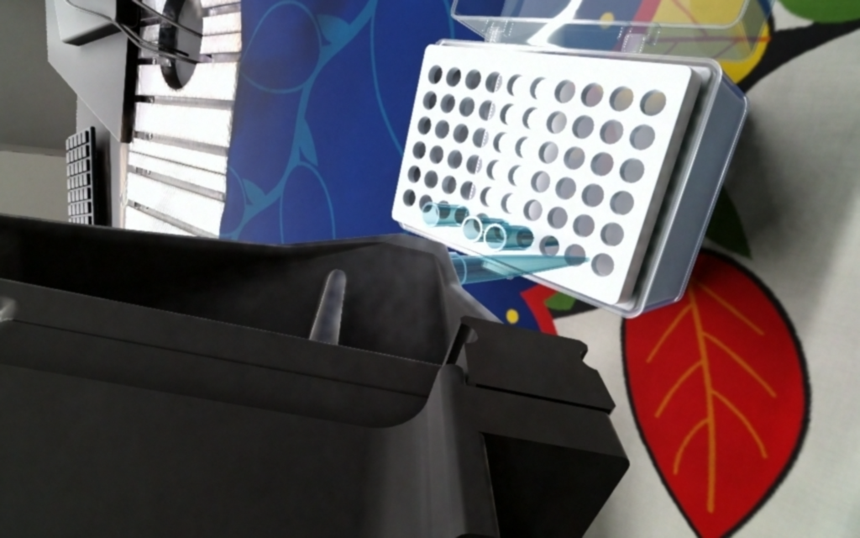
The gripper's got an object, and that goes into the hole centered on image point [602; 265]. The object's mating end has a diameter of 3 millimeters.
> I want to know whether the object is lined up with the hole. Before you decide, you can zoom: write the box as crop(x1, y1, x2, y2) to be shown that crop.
crop(530, 180, 690, 340)
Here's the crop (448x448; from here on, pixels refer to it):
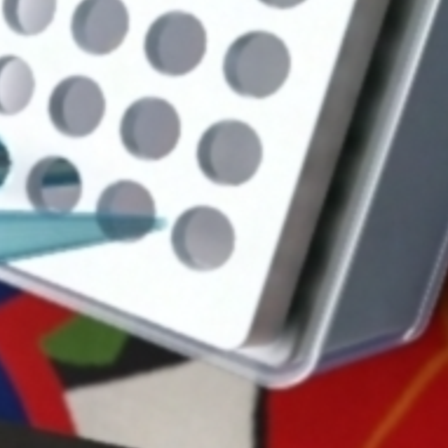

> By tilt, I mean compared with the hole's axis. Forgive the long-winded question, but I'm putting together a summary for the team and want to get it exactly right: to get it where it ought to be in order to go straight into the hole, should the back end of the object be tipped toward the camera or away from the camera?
Toward

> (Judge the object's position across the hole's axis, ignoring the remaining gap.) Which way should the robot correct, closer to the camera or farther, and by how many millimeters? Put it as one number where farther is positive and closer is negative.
+3 mm

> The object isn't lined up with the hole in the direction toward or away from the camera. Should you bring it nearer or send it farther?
Farther

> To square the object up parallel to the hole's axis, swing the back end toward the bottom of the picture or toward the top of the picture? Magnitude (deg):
up, 1°

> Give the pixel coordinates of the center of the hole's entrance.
[202, 238]

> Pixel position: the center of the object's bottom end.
[163, 223]

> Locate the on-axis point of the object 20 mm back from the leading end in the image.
[38, 233]

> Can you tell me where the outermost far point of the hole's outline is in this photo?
[171, 240]

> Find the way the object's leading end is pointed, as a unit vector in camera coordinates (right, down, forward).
[0.81, -0.06, 0.58]

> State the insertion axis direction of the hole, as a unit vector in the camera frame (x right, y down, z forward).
[0.67, -0.04, 0.74]

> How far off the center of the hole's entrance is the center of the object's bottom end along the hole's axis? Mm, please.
17 mm

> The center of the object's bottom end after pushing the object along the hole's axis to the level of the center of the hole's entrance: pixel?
[227, 219]

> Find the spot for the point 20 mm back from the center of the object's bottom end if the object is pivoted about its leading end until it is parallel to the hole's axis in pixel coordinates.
[73, 227]
